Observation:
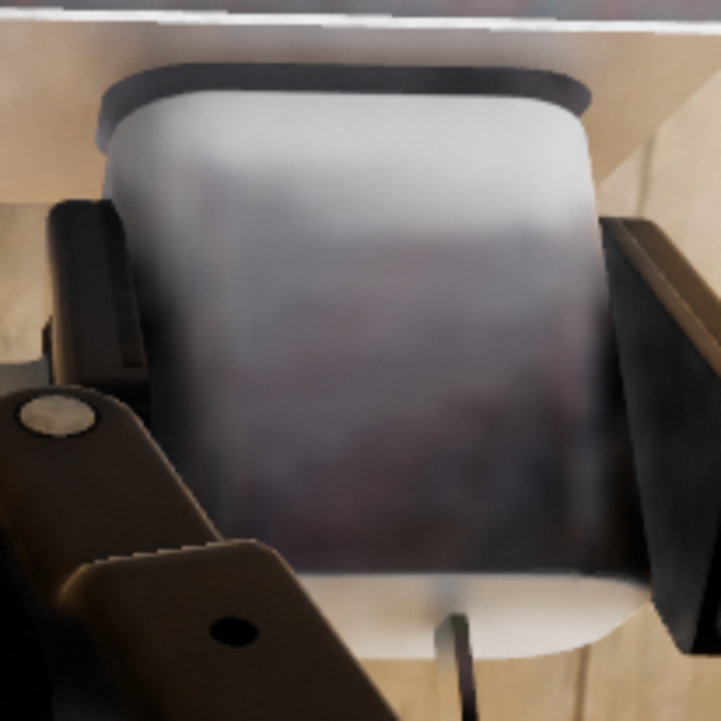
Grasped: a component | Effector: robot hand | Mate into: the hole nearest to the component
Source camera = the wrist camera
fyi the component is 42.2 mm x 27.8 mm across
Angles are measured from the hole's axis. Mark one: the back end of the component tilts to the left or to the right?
right
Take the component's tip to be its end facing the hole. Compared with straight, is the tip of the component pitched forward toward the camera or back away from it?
The tip is pitched back away from the camera.
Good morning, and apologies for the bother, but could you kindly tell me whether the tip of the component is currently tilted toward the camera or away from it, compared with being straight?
Away
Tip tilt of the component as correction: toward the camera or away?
As correction, the tip should be tilted 9.1° toward the camera.
